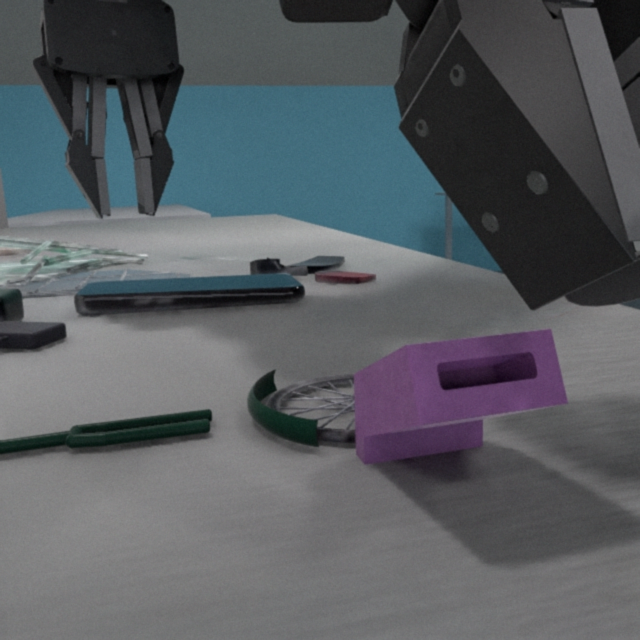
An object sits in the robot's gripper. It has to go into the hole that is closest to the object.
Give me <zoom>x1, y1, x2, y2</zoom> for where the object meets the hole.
<zoom>310, 170, 640, 500</zoom>
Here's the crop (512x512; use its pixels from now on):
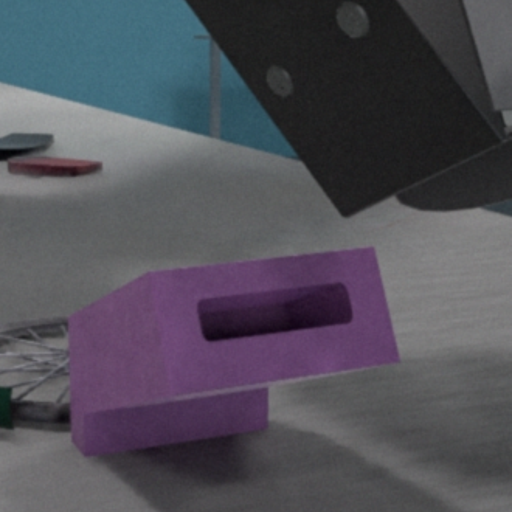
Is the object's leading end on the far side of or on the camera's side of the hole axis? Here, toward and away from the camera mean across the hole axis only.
far side
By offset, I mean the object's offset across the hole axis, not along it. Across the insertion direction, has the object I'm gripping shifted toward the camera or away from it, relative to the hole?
It has shifted away from the camera.
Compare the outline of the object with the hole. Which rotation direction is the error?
Clockwise
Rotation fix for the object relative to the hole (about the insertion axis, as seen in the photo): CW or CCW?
CCW
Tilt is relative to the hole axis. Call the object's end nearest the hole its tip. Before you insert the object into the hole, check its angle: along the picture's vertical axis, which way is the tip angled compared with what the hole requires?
Down
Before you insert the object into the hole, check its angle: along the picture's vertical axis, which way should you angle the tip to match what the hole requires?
Up
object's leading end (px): (436, 200)
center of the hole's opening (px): (276, 311)
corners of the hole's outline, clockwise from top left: (195, 299), (345, 281), (354, 322), (203, 342)
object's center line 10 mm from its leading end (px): (486, 159)
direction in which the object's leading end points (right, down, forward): [-0.18, 0.43, 0.88]
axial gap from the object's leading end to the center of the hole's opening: 33.5 mm
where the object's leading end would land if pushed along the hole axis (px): (298, 258)
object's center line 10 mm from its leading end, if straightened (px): (493, 176)
